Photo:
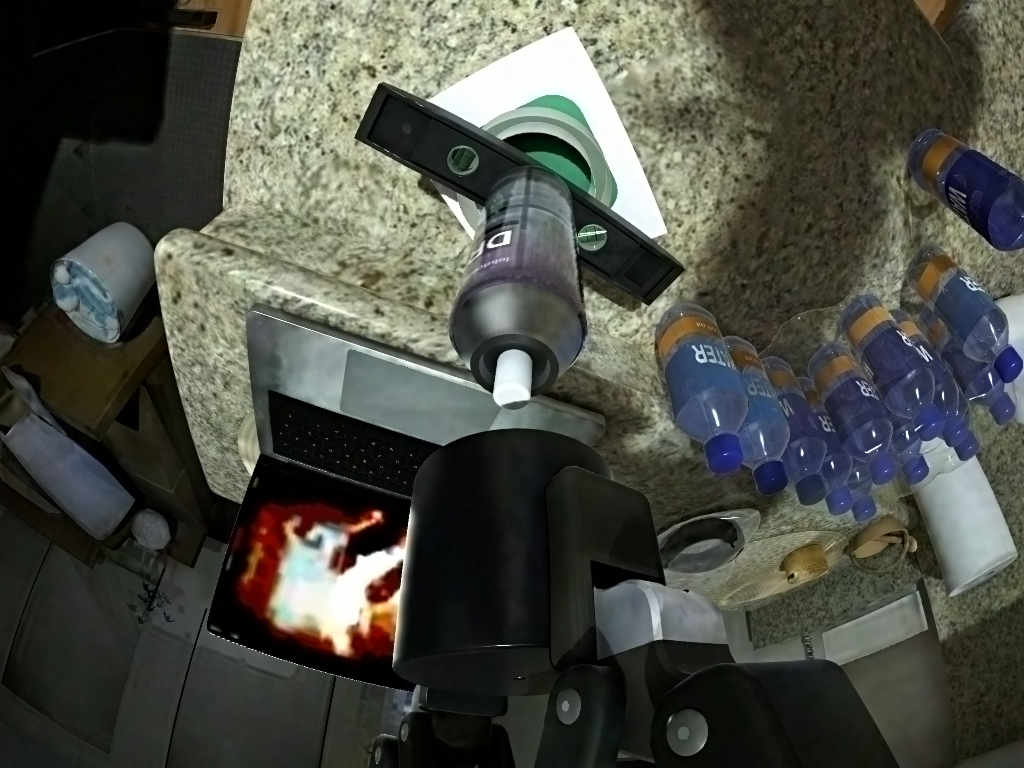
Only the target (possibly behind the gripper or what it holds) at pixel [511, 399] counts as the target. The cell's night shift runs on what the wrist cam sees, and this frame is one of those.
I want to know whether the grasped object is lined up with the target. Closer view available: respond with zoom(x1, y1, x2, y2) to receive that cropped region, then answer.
zoom(320, 330, 750, 760)
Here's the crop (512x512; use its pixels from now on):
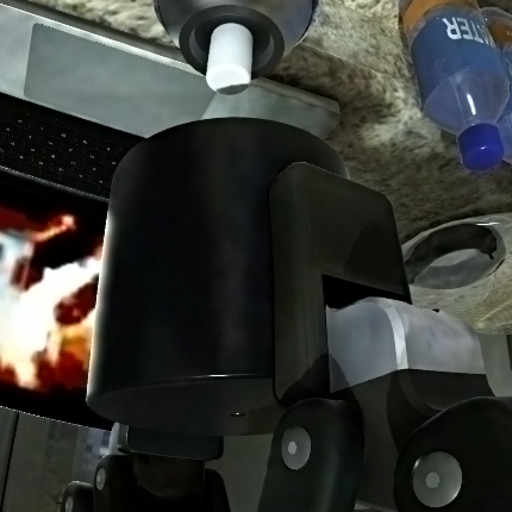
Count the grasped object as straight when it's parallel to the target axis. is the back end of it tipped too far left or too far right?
right
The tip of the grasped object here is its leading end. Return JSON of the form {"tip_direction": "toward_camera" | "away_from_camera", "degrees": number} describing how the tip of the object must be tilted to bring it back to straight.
{"tip_direction": "toward_camera", "degrees": 5}
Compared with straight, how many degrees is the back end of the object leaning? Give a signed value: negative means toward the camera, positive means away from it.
-5°
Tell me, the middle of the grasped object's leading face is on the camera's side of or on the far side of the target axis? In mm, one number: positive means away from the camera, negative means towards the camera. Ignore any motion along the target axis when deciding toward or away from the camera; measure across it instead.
-3.4
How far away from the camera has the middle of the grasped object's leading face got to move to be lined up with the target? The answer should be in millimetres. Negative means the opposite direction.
+3.4
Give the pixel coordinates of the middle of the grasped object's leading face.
(230, 197)
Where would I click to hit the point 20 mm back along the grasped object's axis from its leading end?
(233, 281)
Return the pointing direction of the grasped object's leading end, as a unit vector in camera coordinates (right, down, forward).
[-0.03, -0.65, 0.76]
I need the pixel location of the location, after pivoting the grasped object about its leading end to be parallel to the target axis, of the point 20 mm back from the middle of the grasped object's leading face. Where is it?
(224, 284)
